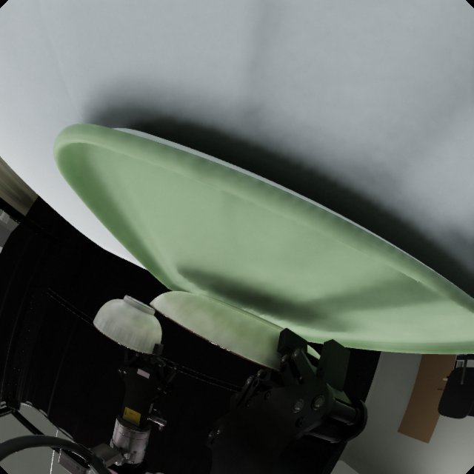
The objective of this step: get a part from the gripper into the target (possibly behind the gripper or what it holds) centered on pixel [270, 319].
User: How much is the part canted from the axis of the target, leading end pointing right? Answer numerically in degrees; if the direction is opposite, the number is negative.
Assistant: 4
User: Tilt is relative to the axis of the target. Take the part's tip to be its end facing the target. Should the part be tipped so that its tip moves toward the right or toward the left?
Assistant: Its tip should move toward the left.
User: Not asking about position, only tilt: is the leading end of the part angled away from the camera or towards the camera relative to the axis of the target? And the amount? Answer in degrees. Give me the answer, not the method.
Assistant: Away, 2°
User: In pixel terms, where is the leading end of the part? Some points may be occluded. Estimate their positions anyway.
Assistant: [249, 319]
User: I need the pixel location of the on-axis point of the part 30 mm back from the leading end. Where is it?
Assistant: [236, 347]
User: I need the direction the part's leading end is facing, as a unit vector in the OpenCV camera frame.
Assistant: [0.43, -0.82, 0.38]
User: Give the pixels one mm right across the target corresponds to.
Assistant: 1.0
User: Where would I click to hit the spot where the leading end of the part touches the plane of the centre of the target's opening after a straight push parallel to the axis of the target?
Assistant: [252, 312]
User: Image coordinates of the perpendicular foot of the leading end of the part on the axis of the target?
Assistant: [268, 326]
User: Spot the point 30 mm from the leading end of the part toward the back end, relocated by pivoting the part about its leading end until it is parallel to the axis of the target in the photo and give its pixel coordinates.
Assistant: [238, 348]
